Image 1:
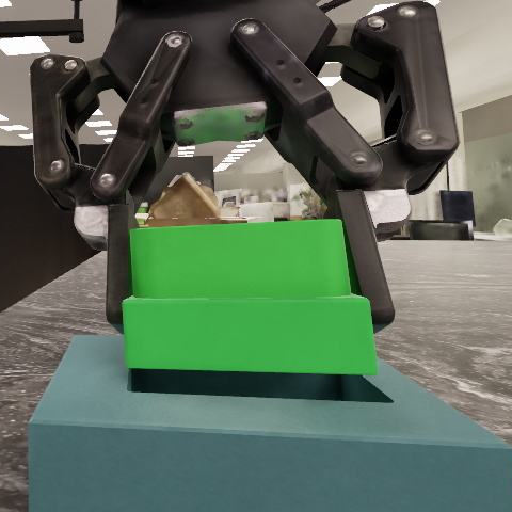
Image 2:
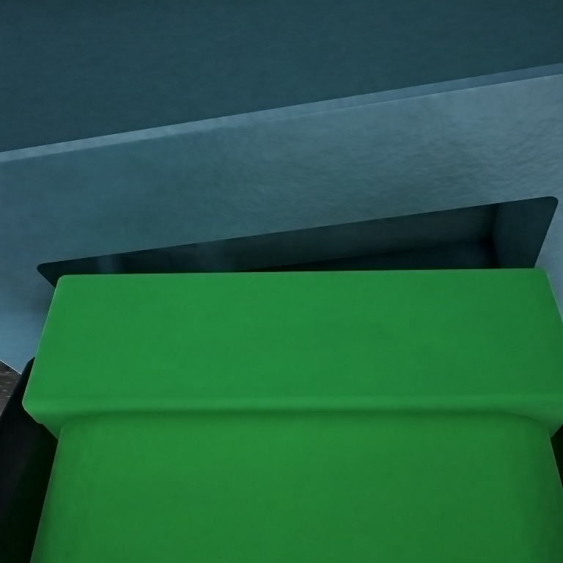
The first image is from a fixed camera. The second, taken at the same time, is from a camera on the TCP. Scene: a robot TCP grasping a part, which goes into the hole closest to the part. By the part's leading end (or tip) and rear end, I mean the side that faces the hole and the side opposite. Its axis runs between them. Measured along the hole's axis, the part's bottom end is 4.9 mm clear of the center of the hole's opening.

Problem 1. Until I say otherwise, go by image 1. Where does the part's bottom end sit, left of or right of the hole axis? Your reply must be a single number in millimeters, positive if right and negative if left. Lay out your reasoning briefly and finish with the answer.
Leading end at (240, 358), hole at (242, 373)
Gap along the axis ≈ 4.9 mm
Pushed straight in, it lands at (241, 375)
Its miss has a component of 1.3 px left
Scale that way ≈ 3.61 px/mm
Offset = 1.3 / 3.61 = 0.4 mm
Final answer: -0.4

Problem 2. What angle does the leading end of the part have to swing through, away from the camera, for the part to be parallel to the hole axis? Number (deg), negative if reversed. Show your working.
If it were straight, the part would be seen about 73° from end-on
It's seen about 78° from end-on
Its rear end leans 78 - 73 = 5° away from the camera, so its leading end points toward the camera
Final answer: 5

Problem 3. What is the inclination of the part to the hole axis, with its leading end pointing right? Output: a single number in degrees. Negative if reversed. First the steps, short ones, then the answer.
Leading end at (240, 358)
30 mm back along its center line: (231, 254)
If it were straight, that would be at (237, 255)
The difference has a component of 5.6 px left
At about 3.5 px/mm, that's 5.6 / 3.5 = 1.6 mm
Its rear end leans asin(1.6 / 30) = 3° that way, so its leading end points right
Final answer: 3

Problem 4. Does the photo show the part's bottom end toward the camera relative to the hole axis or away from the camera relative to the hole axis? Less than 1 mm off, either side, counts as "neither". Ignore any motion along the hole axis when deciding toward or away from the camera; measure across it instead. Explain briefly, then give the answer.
Image 1: leading end at (240, 358), hole at (242, 373)
Image 2: leading end at (300, 332), hole at (301, 297)
Let g be the gap along the axis, d the offset away from image 1's camera, and s the offset to the right in image 1
s ≈ -0.4 mm
In image 1 it looks 4.0 mm out along the axis: 0.95 g + 0.32 d = 4.0
In image 2 it looks 5.2 mm out along the axis: 0.88 g - 0.48 d + 0.03 s = 5.2
Solving: g = 4.9 mm, d = -1.9 mm
Final answer: toward

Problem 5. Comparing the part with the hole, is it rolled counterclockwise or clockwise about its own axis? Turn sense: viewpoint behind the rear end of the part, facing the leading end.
clockwise
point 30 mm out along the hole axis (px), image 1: (238, 270)
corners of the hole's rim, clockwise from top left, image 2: (31, 264), (561, 194), (513, 322), (133, 364)
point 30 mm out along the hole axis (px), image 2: (315, 507)
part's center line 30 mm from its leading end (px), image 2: (302, 549)
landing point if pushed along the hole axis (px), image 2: (298, 303)
